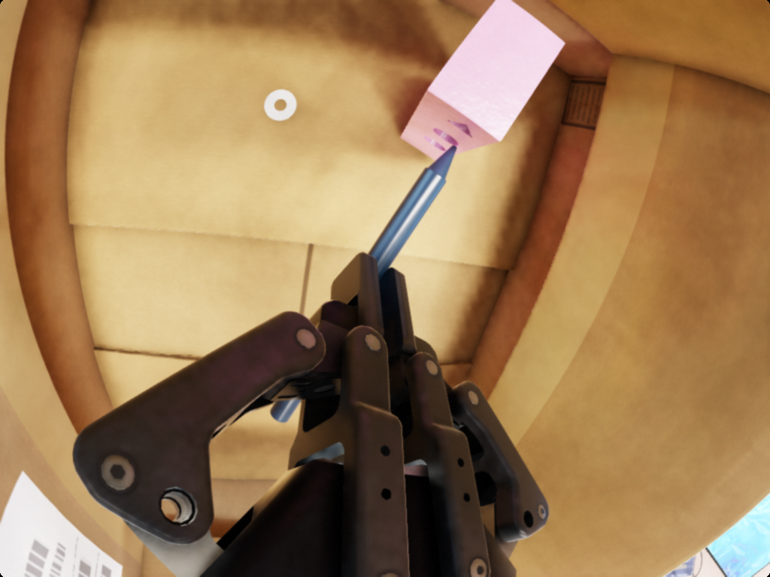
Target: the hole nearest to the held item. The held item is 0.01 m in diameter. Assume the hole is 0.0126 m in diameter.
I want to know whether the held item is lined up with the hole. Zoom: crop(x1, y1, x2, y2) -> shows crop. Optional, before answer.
crop(400, 100, 520, 220)
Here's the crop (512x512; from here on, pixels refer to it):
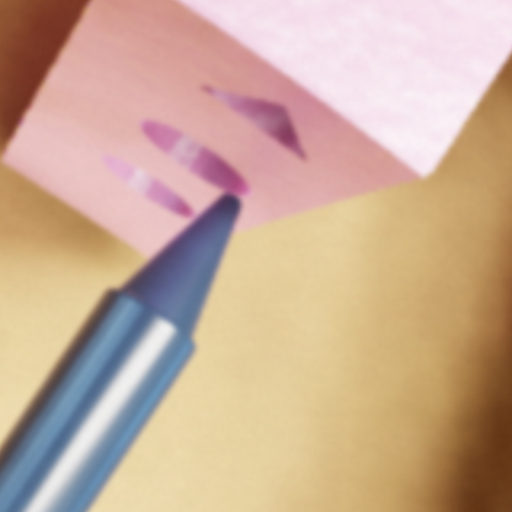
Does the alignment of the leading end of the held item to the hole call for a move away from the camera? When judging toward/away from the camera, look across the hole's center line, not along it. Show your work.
Leading end at (234, 197), hole at (195, 158)
Gap along the axis ≈ 2.4 mm
Pushed straight in, it lands at (248, 176)
Its miss has a component of 14.3 px toward the camera
Scale that way ≈ 2.38 px/mm
Offset = 14.3 / 2.38 = 6.0 mm
Answer: yes
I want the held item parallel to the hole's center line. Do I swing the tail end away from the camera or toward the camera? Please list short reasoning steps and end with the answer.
If it were straight, the held item would be seen about 77° from end-on
It's seen about 72° from end-on
Its tail end leans 77 - 72 = 5° toward the camera, so its leading end points away from the camera
Answer: away
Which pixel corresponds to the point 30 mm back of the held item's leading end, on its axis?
(56, 460)
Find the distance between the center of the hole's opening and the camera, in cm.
14.0 cm
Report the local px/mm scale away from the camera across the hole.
2.3
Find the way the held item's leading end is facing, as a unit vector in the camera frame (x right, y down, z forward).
[0.55, -0.82, -0.17]
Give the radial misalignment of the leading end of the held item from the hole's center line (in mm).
7.8 mm
